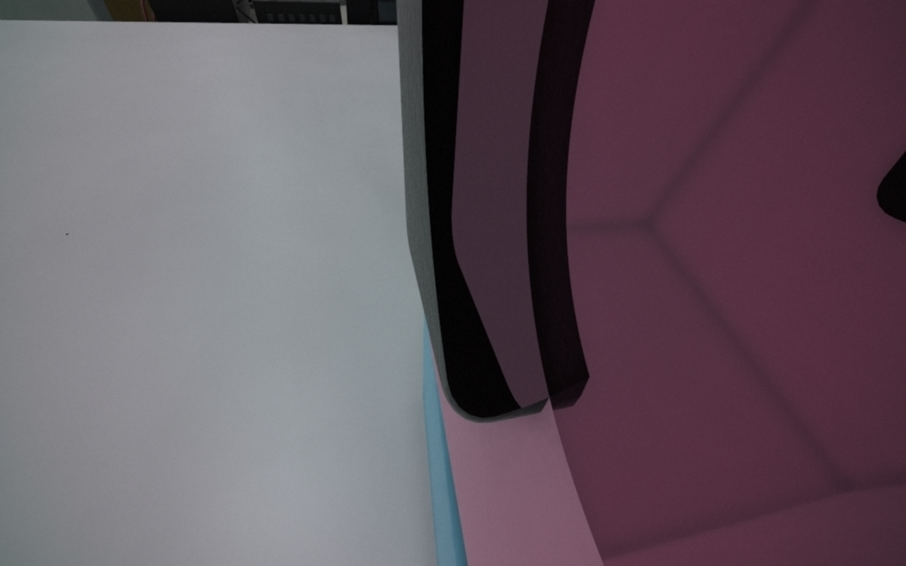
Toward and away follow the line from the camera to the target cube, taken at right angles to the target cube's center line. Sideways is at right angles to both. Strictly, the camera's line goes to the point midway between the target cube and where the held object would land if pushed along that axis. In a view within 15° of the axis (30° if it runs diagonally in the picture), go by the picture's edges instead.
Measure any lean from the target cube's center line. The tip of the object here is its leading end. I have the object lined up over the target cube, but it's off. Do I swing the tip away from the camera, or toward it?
Toward the camera.
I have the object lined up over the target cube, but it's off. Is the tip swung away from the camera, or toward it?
Away from the camera.
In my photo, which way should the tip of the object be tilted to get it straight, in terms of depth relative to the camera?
Toward the camera
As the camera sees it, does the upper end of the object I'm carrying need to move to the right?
No
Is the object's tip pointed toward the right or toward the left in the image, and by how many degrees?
Toward the left, 6°
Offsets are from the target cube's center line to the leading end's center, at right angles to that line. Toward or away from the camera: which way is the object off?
Away from the camera
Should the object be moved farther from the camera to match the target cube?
No
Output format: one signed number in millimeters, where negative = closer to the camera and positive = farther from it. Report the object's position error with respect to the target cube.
2.9
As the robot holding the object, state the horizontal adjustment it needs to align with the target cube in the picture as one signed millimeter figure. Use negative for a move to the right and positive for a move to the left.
-4.0 mm
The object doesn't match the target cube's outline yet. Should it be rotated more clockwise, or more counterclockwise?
It should be rotated more clockwise.
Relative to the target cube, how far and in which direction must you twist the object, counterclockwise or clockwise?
Twist it 4° clockwise.
